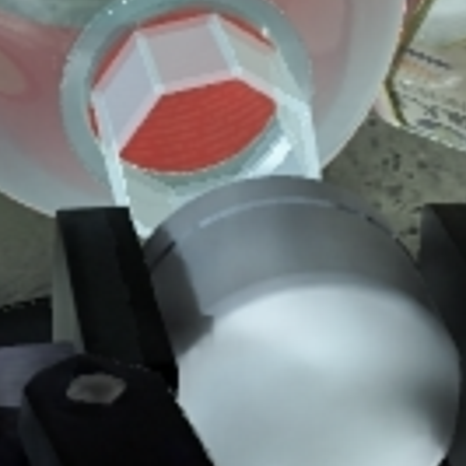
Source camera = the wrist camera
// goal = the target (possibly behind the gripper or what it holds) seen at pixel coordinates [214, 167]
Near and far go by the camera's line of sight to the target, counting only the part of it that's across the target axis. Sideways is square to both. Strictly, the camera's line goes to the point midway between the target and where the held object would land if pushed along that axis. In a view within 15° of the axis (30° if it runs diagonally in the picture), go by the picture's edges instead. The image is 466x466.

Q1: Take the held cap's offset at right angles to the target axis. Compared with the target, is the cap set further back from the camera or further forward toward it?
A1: Further back
